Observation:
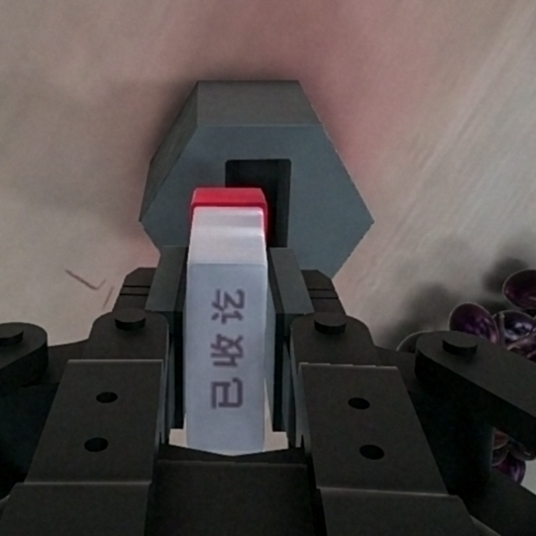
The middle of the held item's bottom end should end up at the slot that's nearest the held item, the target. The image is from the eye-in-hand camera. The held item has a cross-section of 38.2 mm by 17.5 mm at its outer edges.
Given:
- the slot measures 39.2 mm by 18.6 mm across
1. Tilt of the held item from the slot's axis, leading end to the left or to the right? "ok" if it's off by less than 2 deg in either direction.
ok
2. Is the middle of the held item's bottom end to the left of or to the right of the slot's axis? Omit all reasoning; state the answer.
Left
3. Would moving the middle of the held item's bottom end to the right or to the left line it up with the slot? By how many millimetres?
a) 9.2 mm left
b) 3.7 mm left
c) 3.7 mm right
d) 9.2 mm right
d
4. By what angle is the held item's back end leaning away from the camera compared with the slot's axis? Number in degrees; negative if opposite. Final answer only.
-13
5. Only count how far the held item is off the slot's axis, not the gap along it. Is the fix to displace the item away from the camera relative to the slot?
Yes
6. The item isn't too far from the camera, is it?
No, it isn't.
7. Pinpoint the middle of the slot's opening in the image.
(256, 222)
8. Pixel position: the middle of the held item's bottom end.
(226, 259)
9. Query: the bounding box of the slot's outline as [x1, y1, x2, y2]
[223, 158, 291, 282]
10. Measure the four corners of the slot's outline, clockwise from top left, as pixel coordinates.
(225, 158), (291, 158), (285, 282), (223, 281)
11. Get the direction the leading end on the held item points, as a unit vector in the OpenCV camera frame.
[0.05, -0.12, 0.99]
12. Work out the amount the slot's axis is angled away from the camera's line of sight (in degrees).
26 deg
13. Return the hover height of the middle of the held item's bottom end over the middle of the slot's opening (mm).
22.9 mm
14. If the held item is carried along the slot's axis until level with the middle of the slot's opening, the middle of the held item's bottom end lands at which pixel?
(224, 221)
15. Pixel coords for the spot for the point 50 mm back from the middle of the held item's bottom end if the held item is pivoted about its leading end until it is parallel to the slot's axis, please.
(235, 385)
